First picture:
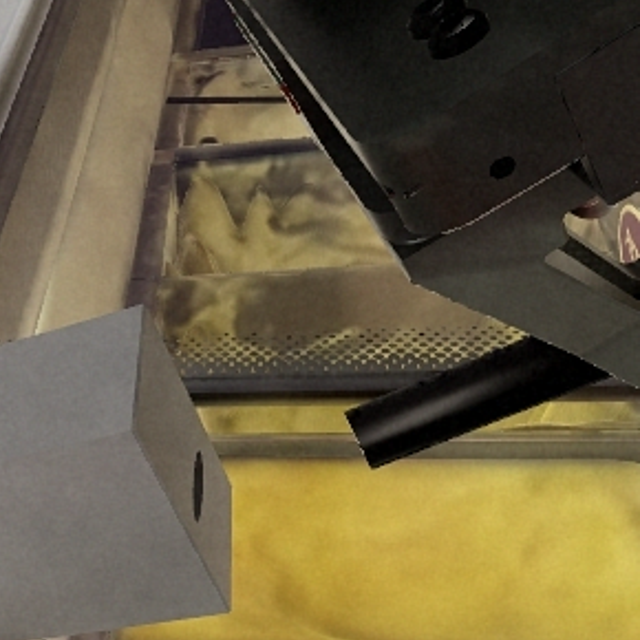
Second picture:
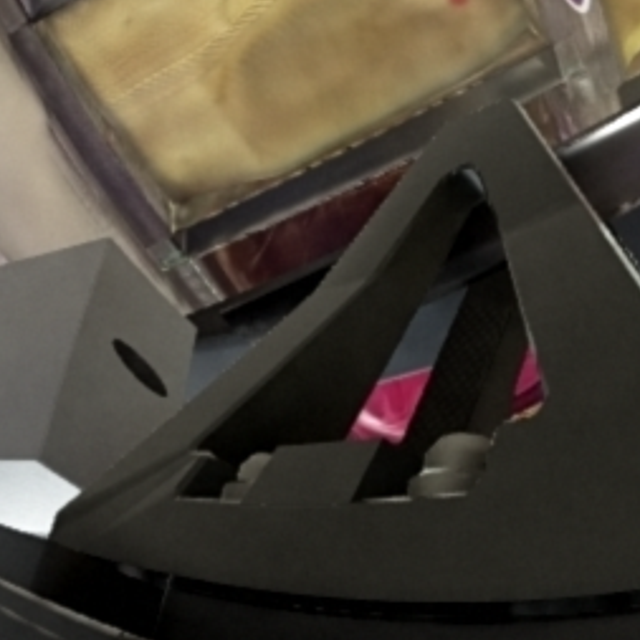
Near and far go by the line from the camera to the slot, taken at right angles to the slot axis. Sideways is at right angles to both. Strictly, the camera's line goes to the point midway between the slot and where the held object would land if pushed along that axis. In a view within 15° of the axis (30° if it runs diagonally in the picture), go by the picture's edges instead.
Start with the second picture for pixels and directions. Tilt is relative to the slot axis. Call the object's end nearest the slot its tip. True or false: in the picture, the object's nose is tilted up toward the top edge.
False

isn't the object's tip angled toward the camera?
no

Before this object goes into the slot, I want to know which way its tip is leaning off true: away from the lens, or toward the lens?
Away from the lens

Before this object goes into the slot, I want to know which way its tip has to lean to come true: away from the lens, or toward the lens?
Toward the lens

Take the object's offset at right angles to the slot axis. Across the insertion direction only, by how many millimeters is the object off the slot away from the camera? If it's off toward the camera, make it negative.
-2.6 mm

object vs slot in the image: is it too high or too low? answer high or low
high

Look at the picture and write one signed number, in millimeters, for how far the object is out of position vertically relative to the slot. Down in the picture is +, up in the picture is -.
-2.3 mm
